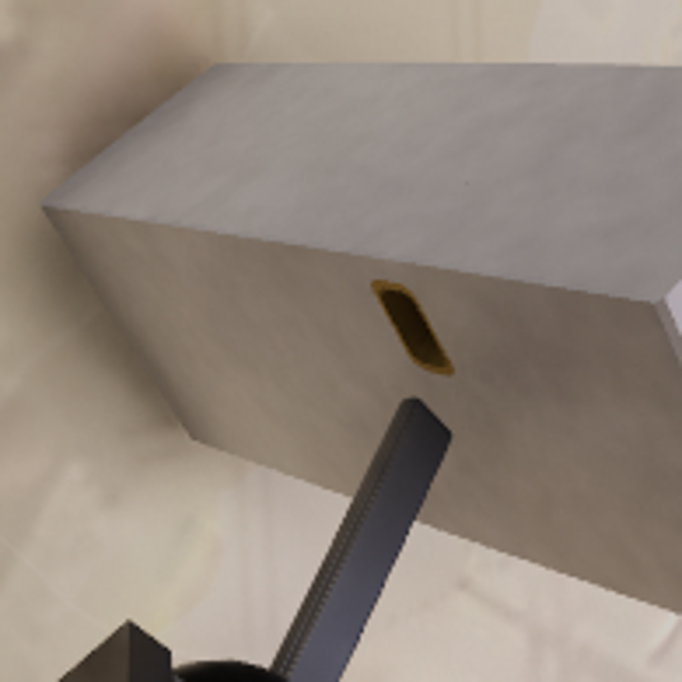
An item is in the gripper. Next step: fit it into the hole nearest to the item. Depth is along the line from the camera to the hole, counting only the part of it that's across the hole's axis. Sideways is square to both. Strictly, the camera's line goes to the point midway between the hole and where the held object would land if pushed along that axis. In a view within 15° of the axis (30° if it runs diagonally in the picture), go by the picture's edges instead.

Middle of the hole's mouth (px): [412, 328]
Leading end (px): [429, 415]
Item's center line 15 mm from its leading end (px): [365, 549]
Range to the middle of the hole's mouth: 14.7 cm
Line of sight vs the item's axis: 57°
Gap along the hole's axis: 5 mm
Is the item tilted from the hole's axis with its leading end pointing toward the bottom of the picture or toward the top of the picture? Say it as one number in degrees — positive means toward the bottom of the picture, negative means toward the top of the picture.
-17
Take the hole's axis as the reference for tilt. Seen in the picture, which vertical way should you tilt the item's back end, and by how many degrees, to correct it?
Up, 17°
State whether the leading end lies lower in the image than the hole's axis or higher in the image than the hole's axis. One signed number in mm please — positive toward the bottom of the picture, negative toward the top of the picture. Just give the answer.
+7
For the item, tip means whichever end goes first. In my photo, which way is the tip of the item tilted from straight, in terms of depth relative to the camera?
Away from the camera
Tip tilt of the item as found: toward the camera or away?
As found, the tip is tilted 12° away from the camera.
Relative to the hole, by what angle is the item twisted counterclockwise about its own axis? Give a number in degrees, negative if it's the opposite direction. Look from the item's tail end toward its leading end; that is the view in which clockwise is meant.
+9
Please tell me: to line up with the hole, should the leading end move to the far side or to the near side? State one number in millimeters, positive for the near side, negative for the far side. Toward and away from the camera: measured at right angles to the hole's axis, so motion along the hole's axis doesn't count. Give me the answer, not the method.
-1
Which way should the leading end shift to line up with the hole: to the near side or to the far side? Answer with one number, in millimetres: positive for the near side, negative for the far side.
-1
